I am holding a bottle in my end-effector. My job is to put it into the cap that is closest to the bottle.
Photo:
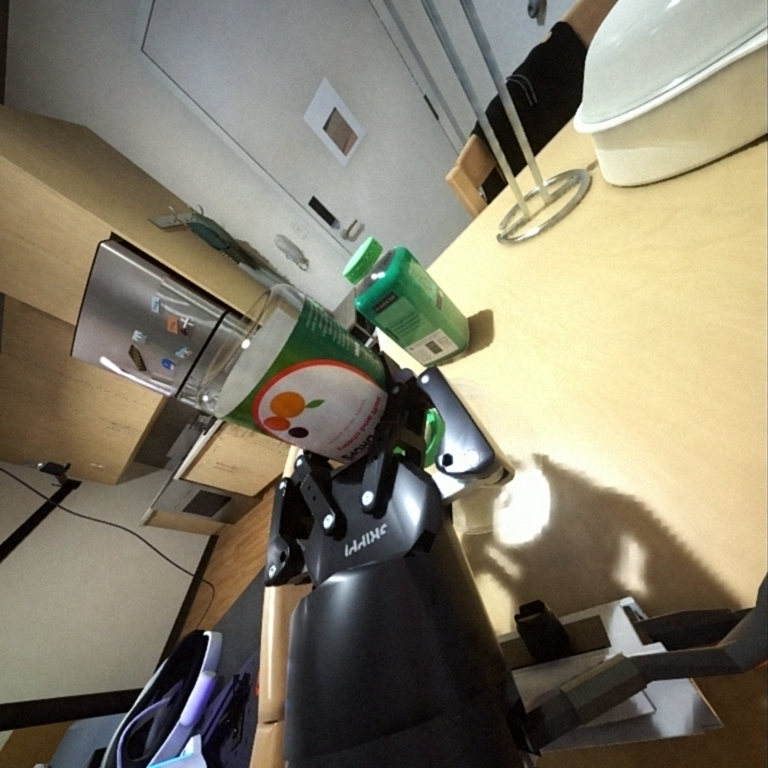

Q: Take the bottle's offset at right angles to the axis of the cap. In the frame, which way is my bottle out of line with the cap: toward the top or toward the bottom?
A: bottom

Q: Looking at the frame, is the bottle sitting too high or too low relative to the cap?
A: Too low

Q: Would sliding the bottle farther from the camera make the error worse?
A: No

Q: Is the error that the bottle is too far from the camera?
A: No

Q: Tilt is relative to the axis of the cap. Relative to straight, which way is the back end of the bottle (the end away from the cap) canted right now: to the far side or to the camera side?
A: Camera side

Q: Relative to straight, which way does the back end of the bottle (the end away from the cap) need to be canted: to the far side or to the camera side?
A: Far side

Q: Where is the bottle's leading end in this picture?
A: (407, 438)

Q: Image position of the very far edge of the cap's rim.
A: (396, 424)

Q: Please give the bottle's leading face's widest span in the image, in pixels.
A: 55 px

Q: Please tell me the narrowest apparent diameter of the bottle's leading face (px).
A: 42 px

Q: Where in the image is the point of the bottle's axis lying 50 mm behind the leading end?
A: (371, 416)

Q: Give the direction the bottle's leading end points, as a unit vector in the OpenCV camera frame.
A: [0.64, 0.48, 0.61]

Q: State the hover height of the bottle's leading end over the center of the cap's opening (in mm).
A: 5.7 mm

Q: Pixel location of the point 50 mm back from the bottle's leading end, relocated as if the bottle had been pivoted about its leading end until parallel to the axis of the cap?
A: (366, 414)

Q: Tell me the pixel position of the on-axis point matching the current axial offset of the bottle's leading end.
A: (408, 430)

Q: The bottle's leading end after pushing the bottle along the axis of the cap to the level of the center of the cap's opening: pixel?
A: (411, 440)
